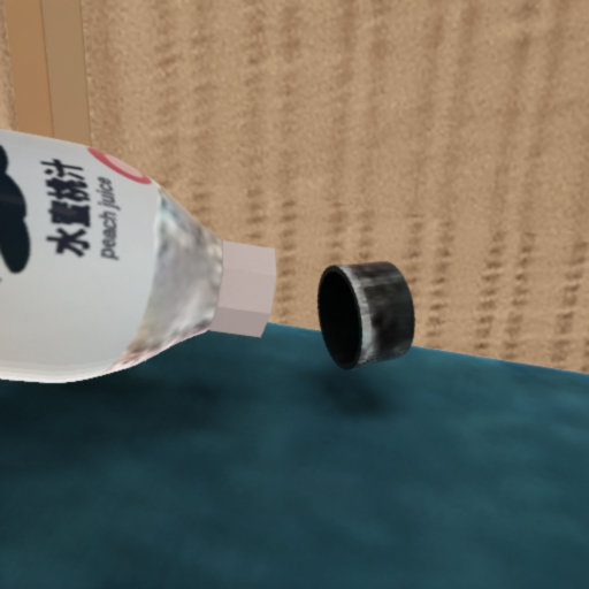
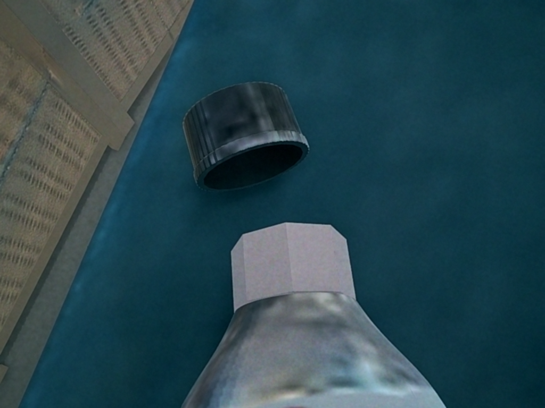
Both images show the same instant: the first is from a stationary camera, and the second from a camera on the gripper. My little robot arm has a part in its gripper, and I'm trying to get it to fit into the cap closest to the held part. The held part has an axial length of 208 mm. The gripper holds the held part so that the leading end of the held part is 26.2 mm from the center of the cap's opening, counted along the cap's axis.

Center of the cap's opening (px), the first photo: x=338, y=317

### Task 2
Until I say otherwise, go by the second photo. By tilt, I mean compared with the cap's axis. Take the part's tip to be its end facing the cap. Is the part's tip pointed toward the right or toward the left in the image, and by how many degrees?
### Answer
Toward the right, 11.9°

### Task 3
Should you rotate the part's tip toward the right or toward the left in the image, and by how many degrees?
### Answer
Toward the left, 11.9°
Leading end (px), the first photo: x=263, y=291
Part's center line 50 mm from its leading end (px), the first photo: x=92, y=267
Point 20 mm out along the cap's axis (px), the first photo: x=279, y=327
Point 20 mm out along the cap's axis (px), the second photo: x=275, y=233
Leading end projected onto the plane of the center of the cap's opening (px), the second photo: x=255, y=149

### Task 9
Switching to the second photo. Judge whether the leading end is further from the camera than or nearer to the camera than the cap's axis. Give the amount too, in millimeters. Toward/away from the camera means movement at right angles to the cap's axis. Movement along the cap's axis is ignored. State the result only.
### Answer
Nearer, 14 mm

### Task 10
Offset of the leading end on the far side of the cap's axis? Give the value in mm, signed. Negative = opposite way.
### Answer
-14
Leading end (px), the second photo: x=288, y=245
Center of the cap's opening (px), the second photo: x=253, y=168
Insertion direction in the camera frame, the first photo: [0.92, -0.14, 0.36]

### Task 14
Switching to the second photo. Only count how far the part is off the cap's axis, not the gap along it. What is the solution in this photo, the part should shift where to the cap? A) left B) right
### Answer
A

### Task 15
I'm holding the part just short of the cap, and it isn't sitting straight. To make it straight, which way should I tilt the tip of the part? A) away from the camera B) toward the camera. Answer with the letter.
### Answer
B

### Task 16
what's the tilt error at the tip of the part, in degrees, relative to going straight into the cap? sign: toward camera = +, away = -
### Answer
-12.1°
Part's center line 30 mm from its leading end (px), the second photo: x=302, y=373
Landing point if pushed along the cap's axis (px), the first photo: x=344, y=279

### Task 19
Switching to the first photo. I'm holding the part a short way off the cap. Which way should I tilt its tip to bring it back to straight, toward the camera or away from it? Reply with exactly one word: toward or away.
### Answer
away

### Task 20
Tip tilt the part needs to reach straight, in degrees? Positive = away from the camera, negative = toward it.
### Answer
+5.1°
